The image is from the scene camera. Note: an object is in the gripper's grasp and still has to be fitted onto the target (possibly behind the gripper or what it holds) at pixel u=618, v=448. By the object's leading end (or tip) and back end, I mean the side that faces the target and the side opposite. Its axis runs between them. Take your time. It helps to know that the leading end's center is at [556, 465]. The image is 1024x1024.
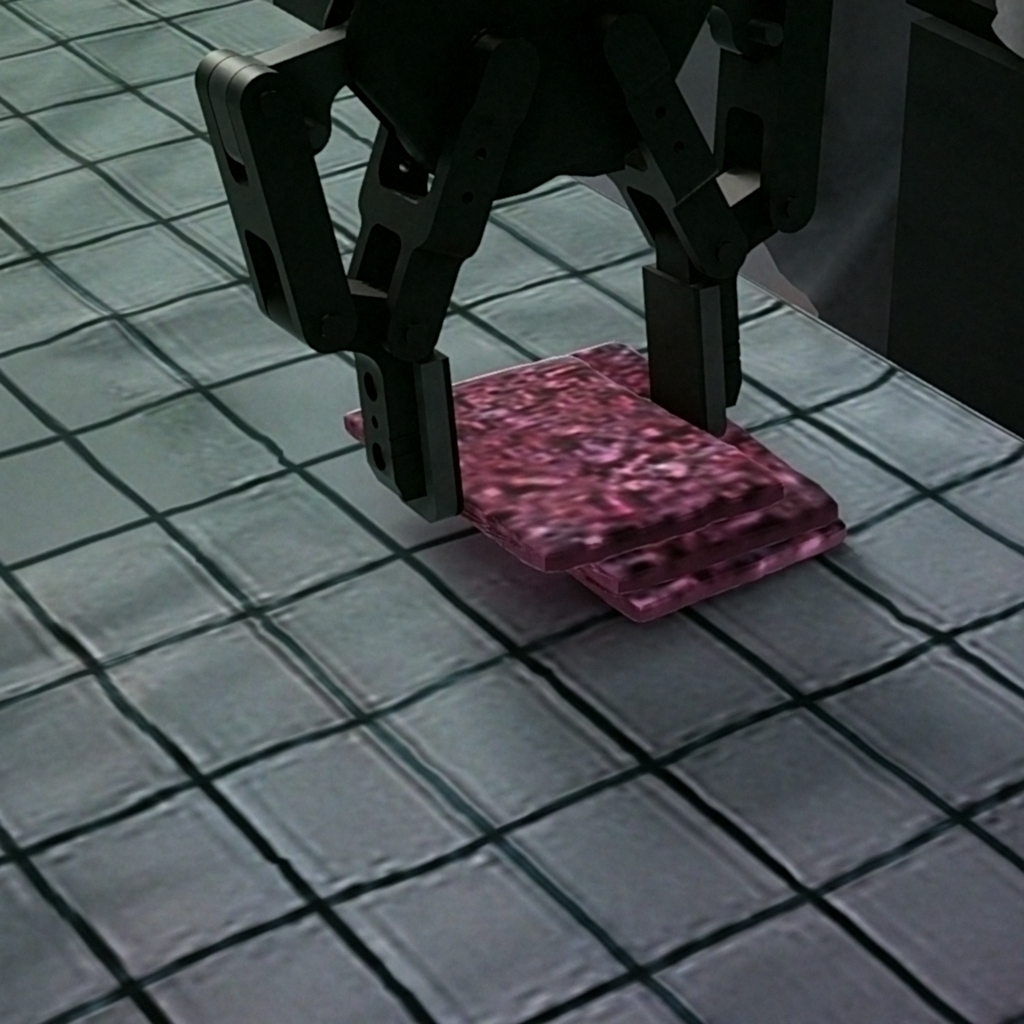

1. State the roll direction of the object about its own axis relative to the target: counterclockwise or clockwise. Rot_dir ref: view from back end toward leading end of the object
Clockwise
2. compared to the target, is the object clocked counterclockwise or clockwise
clockwise
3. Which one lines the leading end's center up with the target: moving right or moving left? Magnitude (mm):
Right, 13.9 mm
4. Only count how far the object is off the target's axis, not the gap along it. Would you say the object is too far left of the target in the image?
Yes
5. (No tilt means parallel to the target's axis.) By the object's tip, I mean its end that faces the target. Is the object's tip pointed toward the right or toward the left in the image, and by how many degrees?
Toward the right, 4°
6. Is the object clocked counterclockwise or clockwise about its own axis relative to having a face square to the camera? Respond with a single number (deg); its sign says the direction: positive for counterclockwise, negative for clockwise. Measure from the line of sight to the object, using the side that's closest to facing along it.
27
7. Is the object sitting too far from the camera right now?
No
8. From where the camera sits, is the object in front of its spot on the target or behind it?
in front
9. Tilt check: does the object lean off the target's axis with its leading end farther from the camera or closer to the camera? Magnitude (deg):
Closer, 7 degrees
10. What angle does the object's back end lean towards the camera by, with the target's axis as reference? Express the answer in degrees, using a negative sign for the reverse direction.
-7
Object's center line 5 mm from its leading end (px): [554, 445]
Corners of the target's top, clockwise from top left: [405, 398], [621, 336], [847, 502], [614, 580]
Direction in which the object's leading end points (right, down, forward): [0.09, 0.91, 0.42]
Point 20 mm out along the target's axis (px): [619, 371]
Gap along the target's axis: 7.5 mm
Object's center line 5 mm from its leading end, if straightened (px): [556, 446]
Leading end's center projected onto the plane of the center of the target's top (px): [556, 495]
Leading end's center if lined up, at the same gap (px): [618, 419]
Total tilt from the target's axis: 8 degrees
